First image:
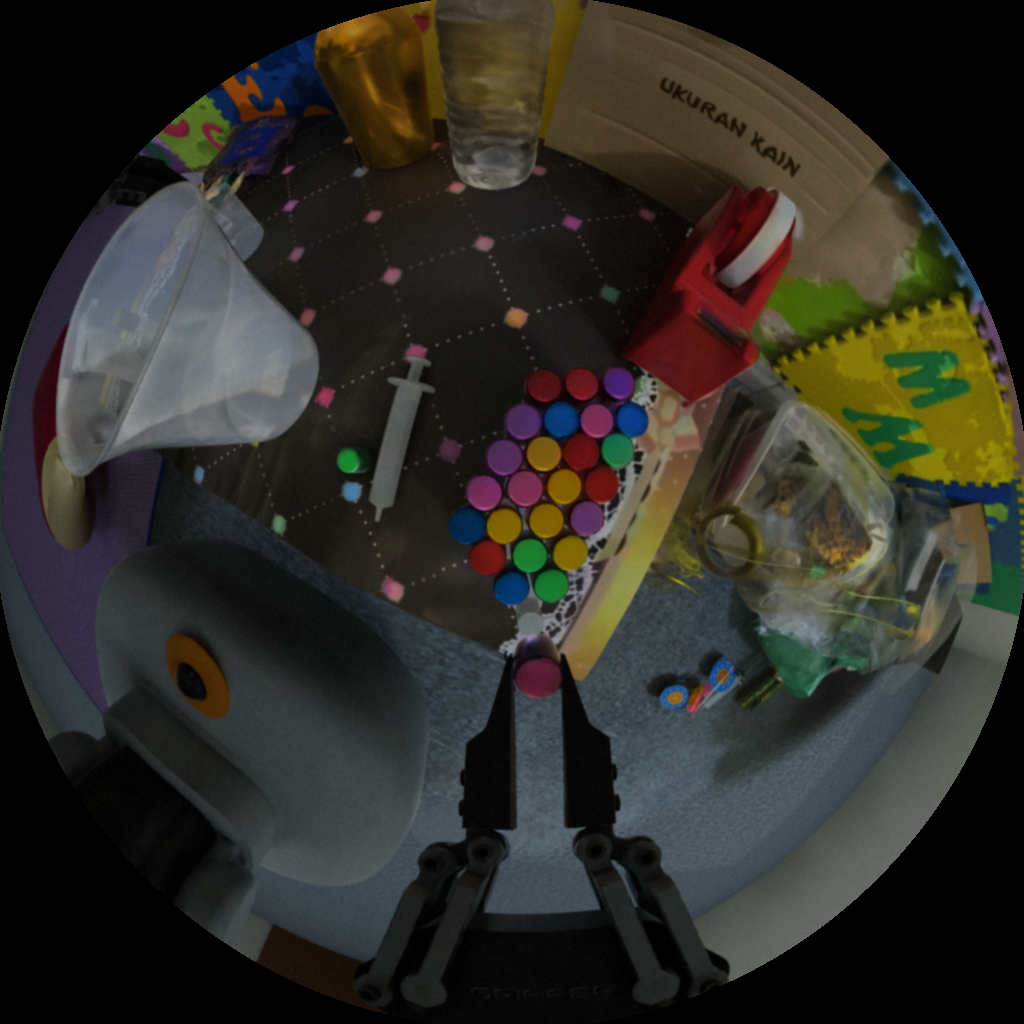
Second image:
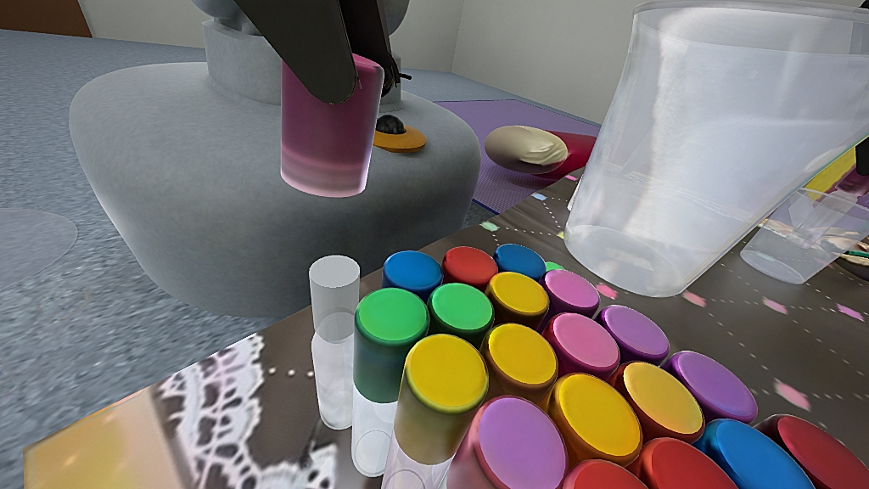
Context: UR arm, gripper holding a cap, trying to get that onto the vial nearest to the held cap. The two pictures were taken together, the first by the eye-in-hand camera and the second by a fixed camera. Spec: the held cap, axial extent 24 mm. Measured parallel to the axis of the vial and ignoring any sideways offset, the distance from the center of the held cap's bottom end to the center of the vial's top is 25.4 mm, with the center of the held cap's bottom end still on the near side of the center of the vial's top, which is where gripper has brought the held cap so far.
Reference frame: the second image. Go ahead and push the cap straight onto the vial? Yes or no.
No. Swing the cap's tail end 7° left, pivoting on its leading end. Shift the cap 1.5 mm right and 0.9 mm closer to the camera. Then slide it straight on.
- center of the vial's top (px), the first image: (530, 624)
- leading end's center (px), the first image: (536, 653)
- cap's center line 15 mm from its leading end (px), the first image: (537, 668)
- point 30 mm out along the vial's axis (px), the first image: (537, 654)
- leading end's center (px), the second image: (325, 178)
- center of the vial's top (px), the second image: (335, 270)
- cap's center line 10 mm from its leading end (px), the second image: (329, 131)
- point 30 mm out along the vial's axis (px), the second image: (332, 159)
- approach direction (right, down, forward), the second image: [-0.17, 0.80, 0.58]
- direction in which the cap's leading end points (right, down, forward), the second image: [-0.28, 0.80, 0.54]
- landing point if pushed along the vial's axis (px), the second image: (329, 268)
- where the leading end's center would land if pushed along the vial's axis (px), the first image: (530, 627)
